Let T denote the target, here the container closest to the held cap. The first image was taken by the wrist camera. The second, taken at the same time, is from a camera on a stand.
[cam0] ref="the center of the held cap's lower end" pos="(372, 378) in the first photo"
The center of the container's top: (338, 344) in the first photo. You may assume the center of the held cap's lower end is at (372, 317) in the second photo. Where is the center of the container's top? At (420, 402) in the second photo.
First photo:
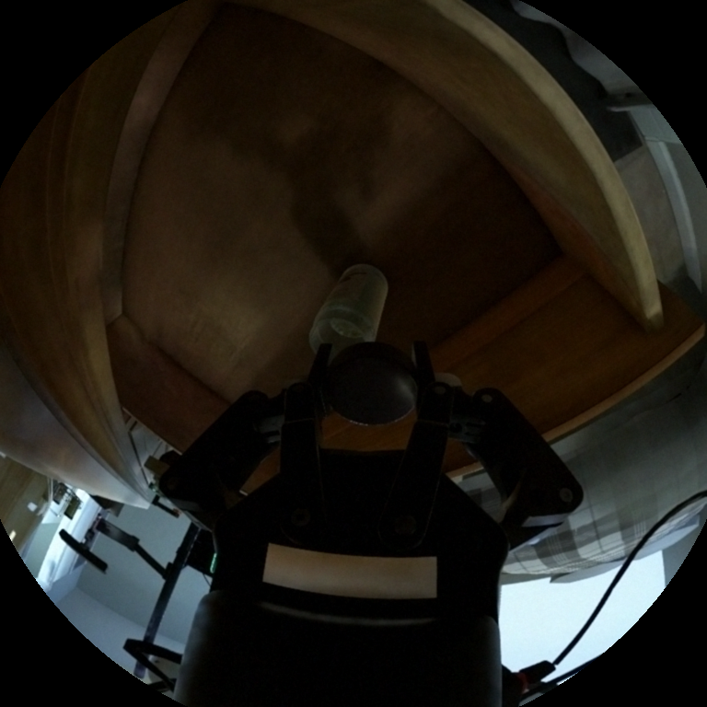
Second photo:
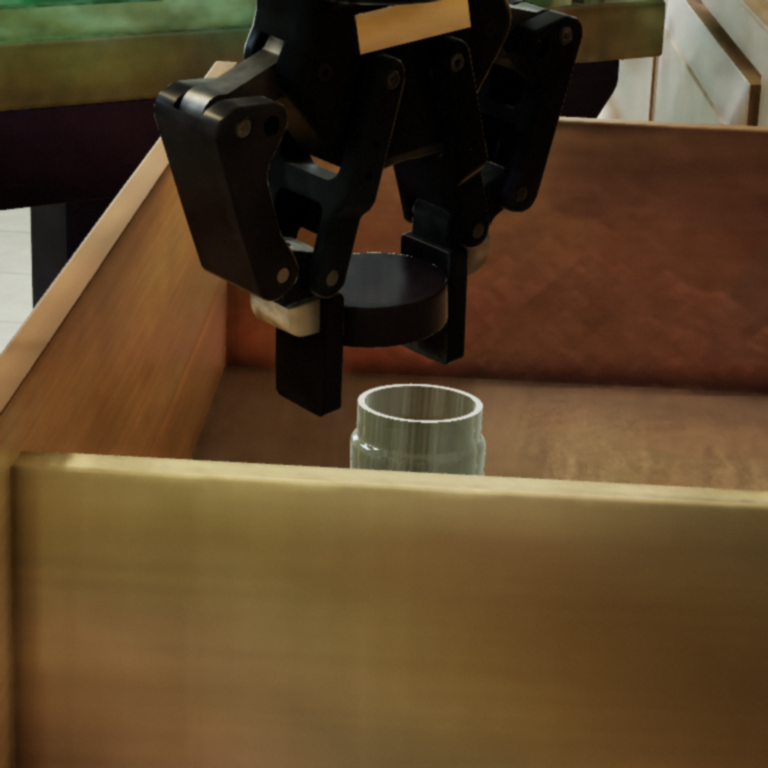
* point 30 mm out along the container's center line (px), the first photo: (324, 378)
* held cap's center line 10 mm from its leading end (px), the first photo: (371, 392)
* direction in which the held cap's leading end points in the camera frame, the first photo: [0.09, -0.58, 0.81]
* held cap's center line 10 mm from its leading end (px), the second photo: (371, 285)
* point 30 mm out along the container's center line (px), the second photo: (424, 308)
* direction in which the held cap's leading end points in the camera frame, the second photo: [0.01, 0.91, 0.42]
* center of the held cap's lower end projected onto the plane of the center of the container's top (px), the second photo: (368, 423)
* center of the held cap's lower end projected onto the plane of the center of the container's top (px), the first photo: (381, 339)

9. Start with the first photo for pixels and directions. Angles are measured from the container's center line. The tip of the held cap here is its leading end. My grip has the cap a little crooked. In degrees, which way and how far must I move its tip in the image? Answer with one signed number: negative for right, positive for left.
-6°

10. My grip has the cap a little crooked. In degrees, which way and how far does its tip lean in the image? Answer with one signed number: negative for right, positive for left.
6°

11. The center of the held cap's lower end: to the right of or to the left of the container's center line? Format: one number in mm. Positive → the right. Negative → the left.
+23

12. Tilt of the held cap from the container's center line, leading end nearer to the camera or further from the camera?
further

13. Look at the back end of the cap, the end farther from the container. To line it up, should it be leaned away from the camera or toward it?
Away

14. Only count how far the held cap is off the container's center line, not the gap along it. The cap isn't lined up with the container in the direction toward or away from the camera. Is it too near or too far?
Too near

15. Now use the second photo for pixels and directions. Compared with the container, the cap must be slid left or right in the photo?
Right

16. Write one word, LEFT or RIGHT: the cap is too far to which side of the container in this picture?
LEFT
